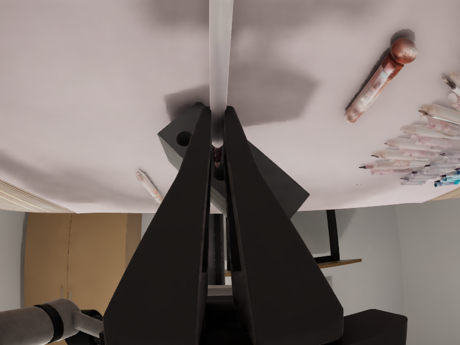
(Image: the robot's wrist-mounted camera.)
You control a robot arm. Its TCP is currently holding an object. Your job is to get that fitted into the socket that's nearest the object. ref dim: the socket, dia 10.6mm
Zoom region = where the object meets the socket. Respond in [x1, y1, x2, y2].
[170, 120, 270, 220]
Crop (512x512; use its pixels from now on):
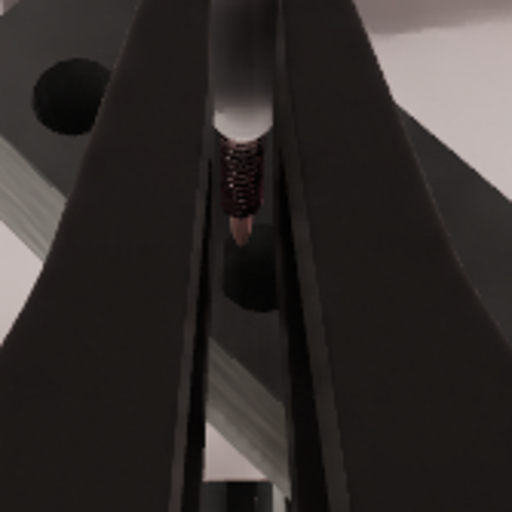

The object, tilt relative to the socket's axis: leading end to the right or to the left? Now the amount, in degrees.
right, 1 deg

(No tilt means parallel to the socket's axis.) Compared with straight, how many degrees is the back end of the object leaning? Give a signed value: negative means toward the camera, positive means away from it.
+7°

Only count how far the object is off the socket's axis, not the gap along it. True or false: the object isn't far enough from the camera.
True

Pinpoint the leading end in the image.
(241, 243)

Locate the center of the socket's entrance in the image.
(262, 267)

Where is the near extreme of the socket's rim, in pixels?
(260, 312)

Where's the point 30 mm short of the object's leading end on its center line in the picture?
(243, 61)

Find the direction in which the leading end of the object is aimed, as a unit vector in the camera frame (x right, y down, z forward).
[-0.05, 0.46, 0.88]

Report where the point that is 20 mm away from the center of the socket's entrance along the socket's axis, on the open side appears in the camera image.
(268, 192)

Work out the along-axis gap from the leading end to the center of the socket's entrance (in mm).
12.1 mm

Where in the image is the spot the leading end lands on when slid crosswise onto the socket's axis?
(266, 224)

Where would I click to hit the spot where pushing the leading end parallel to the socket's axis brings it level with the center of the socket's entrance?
(239, 284)
